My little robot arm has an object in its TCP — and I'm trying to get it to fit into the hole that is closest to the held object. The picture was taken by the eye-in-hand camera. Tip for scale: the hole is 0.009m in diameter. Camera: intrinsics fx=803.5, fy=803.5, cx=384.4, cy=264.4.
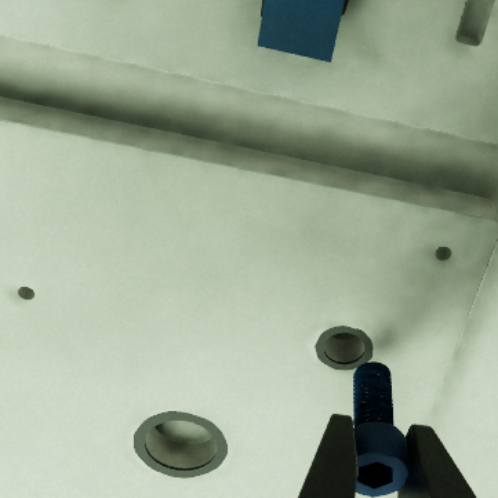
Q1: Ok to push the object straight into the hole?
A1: No. Move the object 6.0 mm left and 1.8 mm towards the camera. Then slide it straight in.
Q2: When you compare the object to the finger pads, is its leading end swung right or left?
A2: right
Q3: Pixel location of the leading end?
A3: (372, 374)
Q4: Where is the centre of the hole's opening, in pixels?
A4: (344, 348)
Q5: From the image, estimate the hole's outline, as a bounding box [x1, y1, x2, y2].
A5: [323, 332, 364, 364]
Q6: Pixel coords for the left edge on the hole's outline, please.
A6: (323, 349)
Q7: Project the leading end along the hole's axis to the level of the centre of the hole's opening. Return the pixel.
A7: (371, 354)
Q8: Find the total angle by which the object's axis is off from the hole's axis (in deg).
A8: 1°
